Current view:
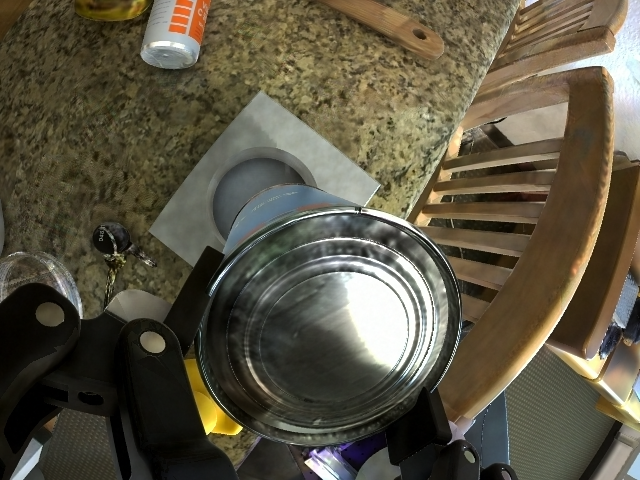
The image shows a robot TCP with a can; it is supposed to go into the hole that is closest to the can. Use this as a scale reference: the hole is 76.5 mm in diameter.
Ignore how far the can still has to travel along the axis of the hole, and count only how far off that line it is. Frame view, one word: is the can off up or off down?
down

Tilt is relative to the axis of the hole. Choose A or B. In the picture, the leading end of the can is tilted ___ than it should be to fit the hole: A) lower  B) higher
B

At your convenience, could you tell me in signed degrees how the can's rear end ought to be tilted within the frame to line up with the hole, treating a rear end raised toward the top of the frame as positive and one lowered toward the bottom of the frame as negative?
+11°

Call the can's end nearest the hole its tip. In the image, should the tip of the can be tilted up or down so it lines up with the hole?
down

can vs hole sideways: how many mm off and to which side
17 mm, right
